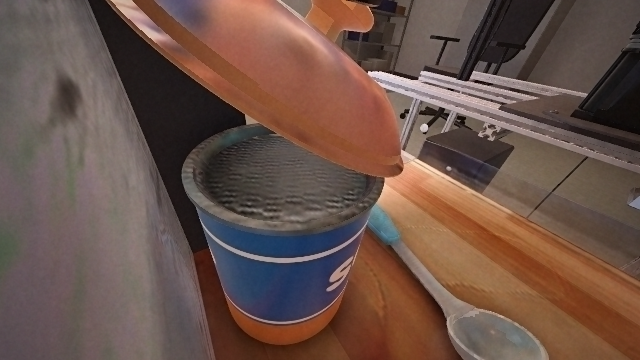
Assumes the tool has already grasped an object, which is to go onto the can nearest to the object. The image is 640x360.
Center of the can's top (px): (290, 156)
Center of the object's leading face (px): (293, 78)
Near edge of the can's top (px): (288, 231)
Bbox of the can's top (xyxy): [181, 121, 385, 229]
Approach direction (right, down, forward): [-0.10, 0.81, 0.58]
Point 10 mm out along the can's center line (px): (291, 130)
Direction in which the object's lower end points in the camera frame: [-0.56, 0.69, 0.46]
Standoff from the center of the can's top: 24.9 mm
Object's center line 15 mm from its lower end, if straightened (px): (295, 16)
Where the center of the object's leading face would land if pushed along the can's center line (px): (291, 151)
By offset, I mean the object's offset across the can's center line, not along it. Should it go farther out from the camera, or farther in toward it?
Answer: Farther in toward the camera, 4.2 mm.
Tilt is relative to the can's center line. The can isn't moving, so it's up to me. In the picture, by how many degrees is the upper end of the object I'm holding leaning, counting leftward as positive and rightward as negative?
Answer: -28°
